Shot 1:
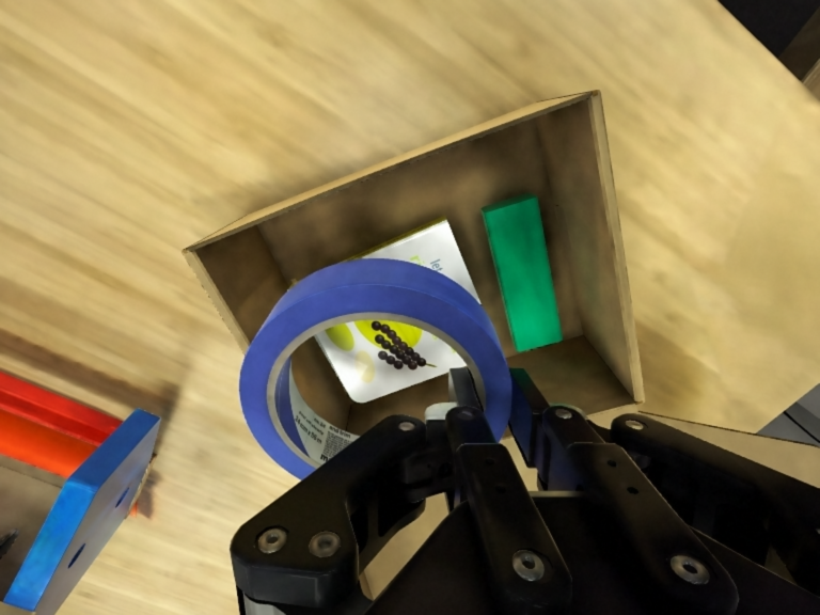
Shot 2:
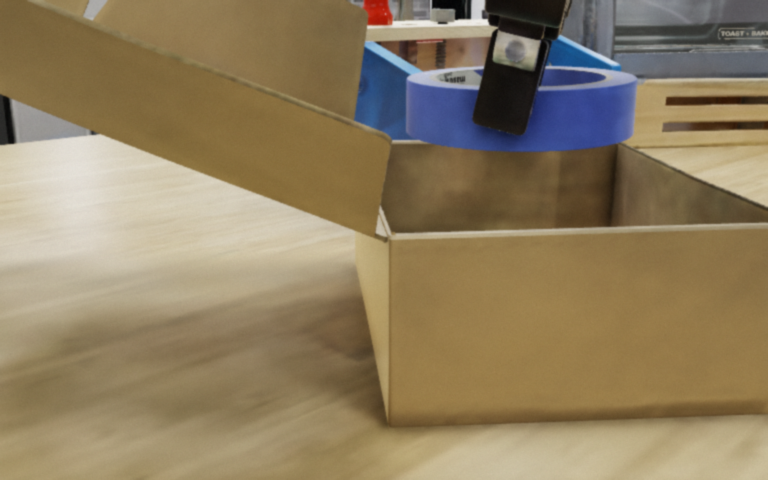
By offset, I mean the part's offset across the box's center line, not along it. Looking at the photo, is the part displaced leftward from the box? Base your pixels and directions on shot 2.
Yes
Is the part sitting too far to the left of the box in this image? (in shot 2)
Yes
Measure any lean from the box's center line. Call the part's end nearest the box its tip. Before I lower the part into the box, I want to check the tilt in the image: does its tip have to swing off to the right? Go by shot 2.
No
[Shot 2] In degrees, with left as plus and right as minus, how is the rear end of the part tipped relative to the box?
+2.4°
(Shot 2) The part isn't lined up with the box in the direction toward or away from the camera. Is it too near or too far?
Too far
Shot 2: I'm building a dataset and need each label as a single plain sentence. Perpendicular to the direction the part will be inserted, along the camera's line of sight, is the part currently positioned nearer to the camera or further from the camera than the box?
It is positioned further from the camera.
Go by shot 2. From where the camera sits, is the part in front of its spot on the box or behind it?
behind
